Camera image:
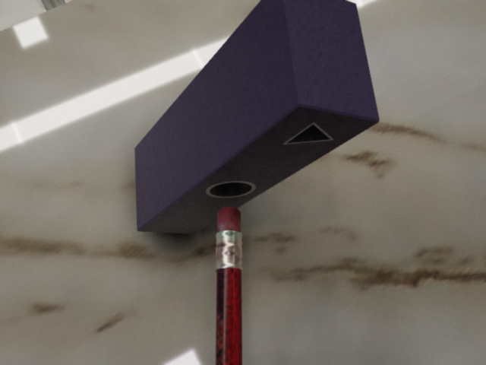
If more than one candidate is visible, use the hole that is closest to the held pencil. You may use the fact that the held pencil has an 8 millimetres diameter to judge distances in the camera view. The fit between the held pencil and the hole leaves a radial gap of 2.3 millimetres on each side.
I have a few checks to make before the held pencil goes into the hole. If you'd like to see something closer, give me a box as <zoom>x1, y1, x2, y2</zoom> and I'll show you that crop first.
<zoom>140, 170, 310, 340</zoom>
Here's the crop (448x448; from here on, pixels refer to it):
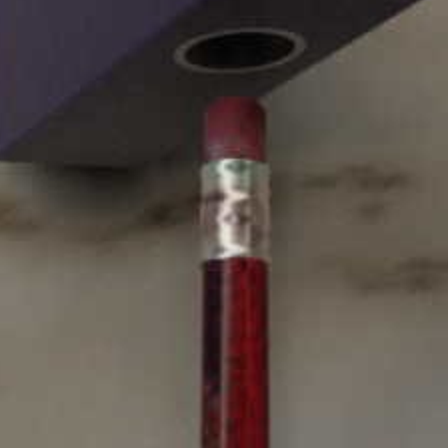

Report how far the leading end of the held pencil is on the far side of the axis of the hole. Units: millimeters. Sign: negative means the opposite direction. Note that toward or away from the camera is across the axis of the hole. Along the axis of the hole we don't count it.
8

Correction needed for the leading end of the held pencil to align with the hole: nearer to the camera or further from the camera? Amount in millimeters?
8 mm nearer
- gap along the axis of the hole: 4 mm
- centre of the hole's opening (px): (239, 51)
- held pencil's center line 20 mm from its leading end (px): (235, 271)
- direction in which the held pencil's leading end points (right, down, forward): [-0.01, -0.91, 0.41]

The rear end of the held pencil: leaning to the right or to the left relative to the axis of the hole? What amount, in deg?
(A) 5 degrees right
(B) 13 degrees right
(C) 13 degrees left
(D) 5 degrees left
D

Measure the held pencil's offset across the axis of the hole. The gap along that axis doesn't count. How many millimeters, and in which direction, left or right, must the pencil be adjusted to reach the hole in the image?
1 mm, right

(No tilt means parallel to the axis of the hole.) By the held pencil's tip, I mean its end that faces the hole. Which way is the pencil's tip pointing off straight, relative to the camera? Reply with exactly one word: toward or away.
away

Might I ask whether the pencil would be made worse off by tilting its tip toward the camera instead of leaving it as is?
No
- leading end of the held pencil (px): (235, 105)
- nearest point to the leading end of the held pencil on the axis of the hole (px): (242, 83)
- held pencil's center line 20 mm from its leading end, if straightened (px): (250, 274)
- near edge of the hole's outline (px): (238, 32)
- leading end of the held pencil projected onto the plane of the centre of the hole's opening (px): (232, 74)
